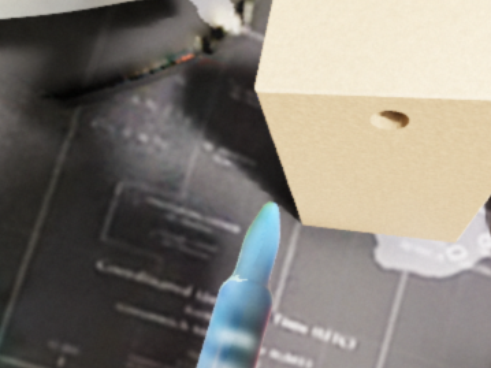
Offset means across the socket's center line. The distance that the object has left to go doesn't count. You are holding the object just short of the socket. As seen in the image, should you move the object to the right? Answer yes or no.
Yes

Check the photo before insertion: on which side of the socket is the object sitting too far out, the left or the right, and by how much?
The left, 16.0 mm

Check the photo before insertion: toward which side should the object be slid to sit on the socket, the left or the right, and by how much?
The right, 16.0 mm

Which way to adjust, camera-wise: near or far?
Far.

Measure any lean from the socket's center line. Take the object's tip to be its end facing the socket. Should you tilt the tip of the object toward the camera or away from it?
toward

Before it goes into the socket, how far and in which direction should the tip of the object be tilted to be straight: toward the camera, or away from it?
8° toward the camera

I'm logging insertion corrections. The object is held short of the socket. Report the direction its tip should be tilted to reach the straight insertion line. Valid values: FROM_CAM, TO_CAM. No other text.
TO_CAM
